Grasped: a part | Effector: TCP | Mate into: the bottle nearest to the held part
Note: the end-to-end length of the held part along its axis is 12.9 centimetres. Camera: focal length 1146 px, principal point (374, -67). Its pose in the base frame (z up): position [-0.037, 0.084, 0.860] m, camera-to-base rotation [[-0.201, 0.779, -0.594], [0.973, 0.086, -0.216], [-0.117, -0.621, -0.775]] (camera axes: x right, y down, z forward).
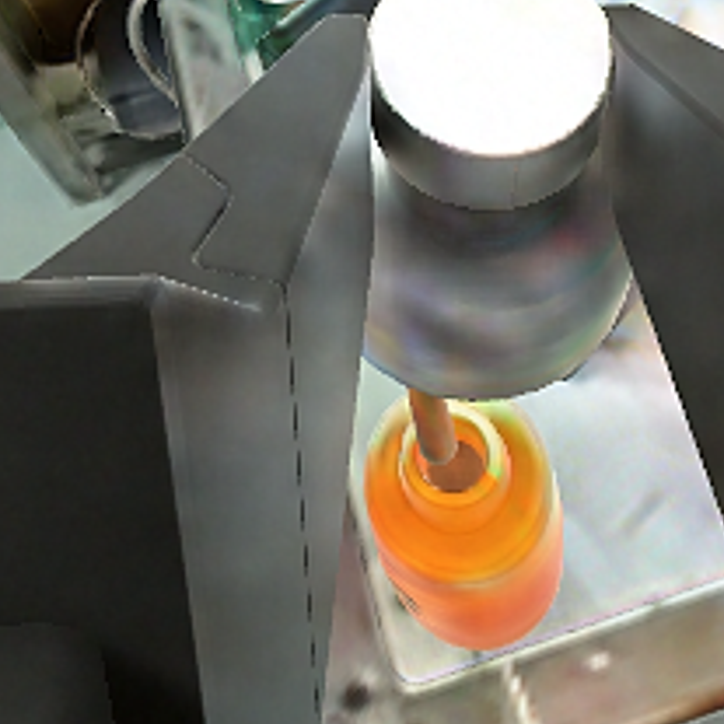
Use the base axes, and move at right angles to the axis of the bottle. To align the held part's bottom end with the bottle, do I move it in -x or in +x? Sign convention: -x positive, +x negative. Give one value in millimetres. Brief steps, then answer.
Move right ≈ 0.7 mm, along [-0.20, 0.98, 0.00]
Move down in the image ≈ -6.8 mm, along [0.98, 0.20, 0.00]
x: 0.7 × -0.2 + -6.8 × 0.98 = -6.8 mm
So: 6.8
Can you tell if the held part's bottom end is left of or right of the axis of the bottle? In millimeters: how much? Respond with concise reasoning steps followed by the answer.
Leading end at (437, 445), bottle at (451, 451)
Gap along the axis ≈ 30.7 mm
Pushed straight in, it lands at (448, 488)
Its miss has a component of 3.6 px left
Scale that way ≈ 5.0 px/mm
Offset = 3.6 / 5.0 = 0.7 mm
So: left, 0.7 mm
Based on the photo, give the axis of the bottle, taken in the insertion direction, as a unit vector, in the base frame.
[0.00, 0.00, -1.00]
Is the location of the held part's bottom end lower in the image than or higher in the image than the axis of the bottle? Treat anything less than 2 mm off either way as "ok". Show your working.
Leading end at (437, 445), bottle at (451, 451)
Gap along the axis ≈ 30.7 mm
Pushed straight in, it lands at (448, 488)
Its miss has a component of 36.4 px down in the image
Scale that way ≈ 5.37 px/mm
Offset = 36.4 / 5.37 = 6.8 mm
So: lower
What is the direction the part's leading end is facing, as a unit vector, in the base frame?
[0.03, -0.10, -0.99]
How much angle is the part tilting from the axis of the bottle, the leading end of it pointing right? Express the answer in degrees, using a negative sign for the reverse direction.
-6
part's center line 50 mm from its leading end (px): (446, 345)
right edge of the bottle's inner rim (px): (487, 450)
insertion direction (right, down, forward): [0.12, 0.62, 0.78]
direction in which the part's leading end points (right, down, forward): [0.02, 0.63, 0.77]
